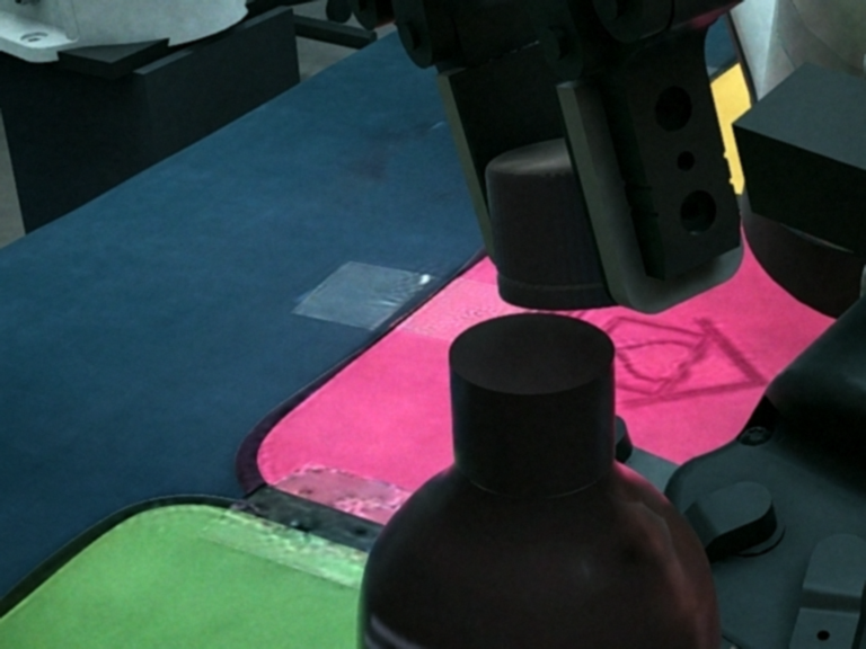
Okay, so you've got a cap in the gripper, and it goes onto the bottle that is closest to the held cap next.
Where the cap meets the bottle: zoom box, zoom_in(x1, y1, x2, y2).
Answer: zoom_in(326, 40, 866, 580)
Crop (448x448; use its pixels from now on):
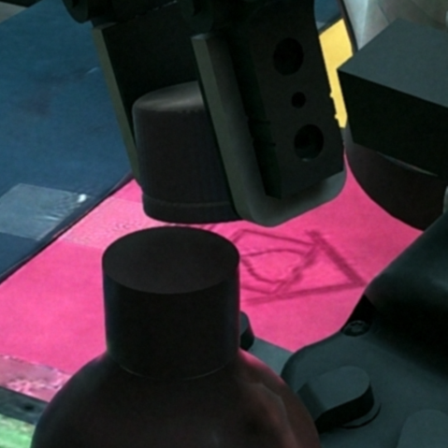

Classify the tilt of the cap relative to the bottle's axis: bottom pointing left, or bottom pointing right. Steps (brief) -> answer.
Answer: Bottom at (226, 203)
10 mm back along its center line: (220, 154)
If it were straight, that would be at (225, 158)
The difference has a component of 5.0 px left
At about 5.14 px/mm, that's 5.0 / 5.14 = 1.0 mm
Its rear end leans asin(1.0 / 10) = 6° that way, so its bottom points right
So: right

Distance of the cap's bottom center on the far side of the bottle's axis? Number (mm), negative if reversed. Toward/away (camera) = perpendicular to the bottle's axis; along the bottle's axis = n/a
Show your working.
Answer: Bottom at (226, 203), bottle at (170, 257)
Gap along the axis ≈ 10.5 mm
Pushed straight on, it lands at (226, 249)
Its miss has a component of 6.4 px to the far side
Scale that way ≈ 2.45 px/mm
Offset = 6.4 / 2.45 = 2.6 mm
So: 2.6

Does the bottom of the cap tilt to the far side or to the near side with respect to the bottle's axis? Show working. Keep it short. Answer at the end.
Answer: Bottom at (226, 203)
10 mm back along its center line: (220, 154)
If it were straight, that would be at (225, 158)
The difference has a component of 5.0 px to the far side
At about 2.21 px/mm, that's 5.0 / 2.21 = 2.3 mm
Its rear end leans asin(2.3 / 10) = 13° that way, so its bottom points to the near side
So: near side

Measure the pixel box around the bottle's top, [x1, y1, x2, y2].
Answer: [102, 225, 240, 293]

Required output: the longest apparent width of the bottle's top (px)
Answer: 138 px

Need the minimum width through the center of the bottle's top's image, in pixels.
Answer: 68 px

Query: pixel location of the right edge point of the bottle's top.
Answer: (240, 256)

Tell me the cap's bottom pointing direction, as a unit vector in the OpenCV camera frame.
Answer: [0.14, 0.96, 0.26]

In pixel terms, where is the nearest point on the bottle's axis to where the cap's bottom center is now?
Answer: (168, 211)
